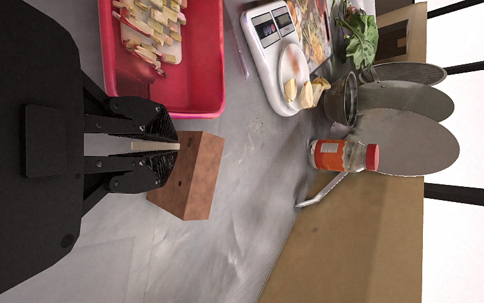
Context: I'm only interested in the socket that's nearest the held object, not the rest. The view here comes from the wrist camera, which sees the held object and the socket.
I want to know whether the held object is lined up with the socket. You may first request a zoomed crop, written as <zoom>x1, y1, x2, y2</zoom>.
<zoom>120, 100, 220, 200</zoom>
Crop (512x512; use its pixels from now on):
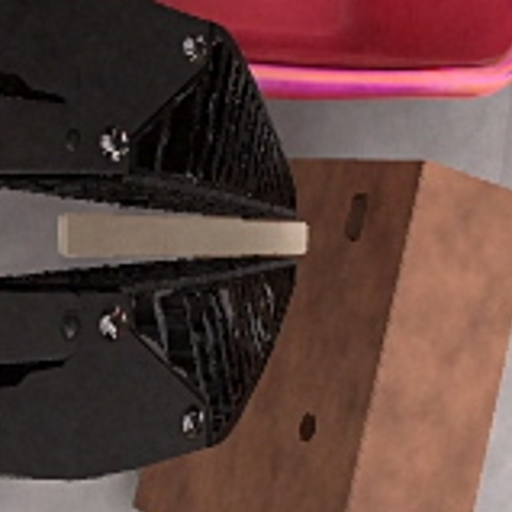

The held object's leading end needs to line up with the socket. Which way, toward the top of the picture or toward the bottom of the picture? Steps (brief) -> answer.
Leading end at [303, 237], socket at [355, 216]
Gap along the axis ≈ 10.6 mm
Pushed straight in, it lands at [347, 249]
Its miss has a component of 33.3 px toward the bottom of the picture
Scale that way ≈ 4.72 px/mm
Offset = 33.3 / 4.72 = 7.1 mm
Final answer: Up

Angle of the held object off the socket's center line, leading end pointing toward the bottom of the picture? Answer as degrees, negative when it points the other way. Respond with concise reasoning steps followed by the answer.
Leading end at [303, 237]
30 mm back along its center line: [156, 235]
If it were straight, that would be at [159, 200]
The difference has a component of 34.3 px toward the bottom of the picture
At about 5.51 px/mm, that's 34.3 / 5.51 = 6.2 mm
Its back end leans asin(6.2 / 30) = 12° that way, so its leading end points toward the top of the picture
Final answer: -12
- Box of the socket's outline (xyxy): [343, 193, 368, 240]
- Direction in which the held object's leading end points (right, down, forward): [0.65, -0.01, 0.76]
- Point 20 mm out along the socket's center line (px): [270, 192]
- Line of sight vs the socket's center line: 58 degrees
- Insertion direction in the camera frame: [0.64, 0.21, 0.74]
